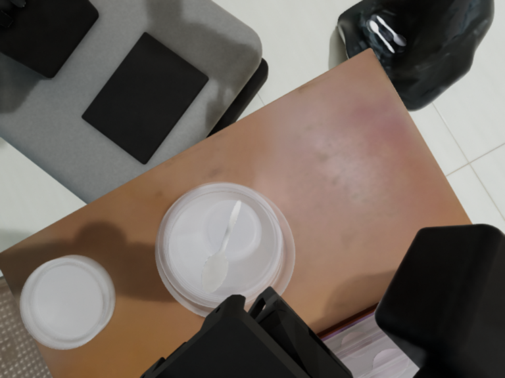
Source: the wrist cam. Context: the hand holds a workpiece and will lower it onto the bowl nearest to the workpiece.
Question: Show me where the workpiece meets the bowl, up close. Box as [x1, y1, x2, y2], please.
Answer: [60, 98, 340, 378]
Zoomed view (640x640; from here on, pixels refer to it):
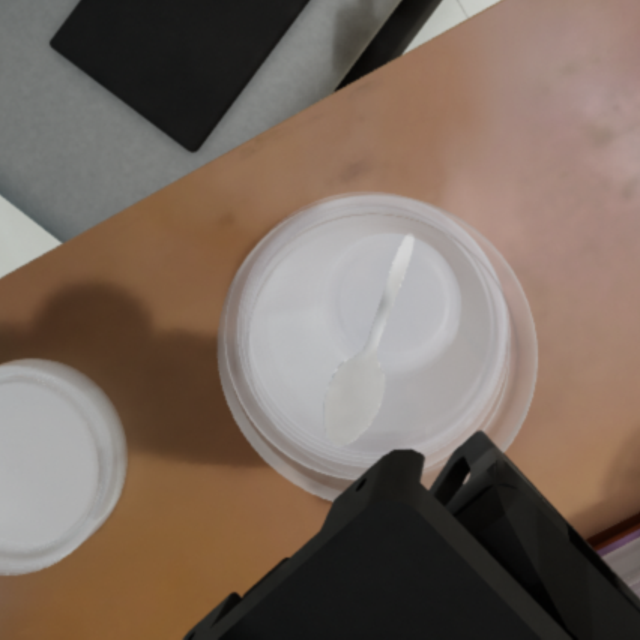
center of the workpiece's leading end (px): (377, 350)
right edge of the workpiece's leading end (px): (536, 353)
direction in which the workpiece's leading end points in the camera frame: [0.06, -0.08, 0.99]
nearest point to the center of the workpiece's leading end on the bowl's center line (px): (359, 342)
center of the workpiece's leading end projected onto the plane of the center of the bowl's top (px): (381, 343)

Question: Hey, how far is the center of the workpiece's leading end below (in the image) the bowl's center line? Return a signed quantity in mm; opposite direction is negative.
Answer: 3

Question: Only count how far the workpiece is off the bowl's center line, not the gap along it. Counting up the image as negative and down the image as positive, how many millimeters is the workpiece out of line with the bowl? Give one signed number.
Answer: +3 mm

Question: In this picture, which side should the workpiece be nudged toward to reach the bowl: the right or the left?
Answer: It should be nudged toward the left.

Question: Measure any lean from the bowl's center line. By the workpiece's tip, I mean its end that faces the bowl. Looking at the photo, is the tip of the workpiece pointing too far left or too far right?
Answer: It's pointing too far right.

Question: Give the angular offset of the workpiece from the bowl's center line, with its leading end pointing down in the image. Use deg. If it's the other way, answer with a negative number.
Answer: -6

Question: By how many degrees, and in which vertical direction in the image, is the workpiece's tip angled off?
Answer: 6° up
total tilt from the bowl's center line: 7°
